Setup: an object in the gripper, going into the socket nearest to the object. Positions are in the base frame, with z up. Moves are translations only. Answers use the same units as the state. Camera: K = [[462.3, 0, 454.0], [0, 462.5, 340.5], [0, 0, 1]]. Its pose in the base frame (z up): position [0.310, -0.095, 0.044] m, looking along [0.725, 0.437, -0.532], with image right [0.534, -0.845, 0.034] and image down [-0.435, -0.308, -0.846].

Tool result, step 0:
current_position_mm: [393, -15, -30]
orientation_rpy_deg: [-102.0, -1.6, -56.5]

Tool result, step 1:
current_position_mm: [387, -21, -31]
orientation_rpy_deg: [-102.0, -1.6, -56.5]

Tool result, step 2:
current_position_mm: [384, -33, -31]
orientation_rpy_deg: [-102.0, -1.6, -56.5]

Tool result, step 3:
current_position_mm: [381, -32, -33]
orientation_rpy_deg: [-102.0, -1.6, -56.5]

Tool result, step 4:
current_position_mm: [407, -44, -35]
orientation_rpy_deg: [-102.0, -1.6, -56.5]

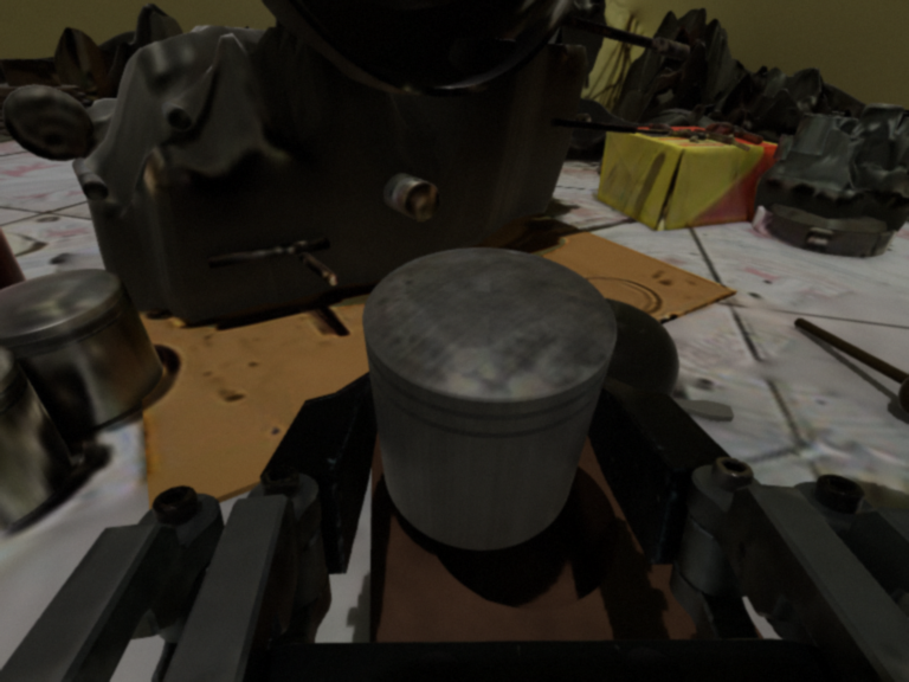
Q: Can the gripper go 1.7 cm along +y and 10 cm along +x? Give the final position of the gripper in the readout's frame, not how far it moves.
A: [507, -27, -35]
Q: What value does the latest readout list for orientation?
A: [-102.0, -1.6, -56.5]
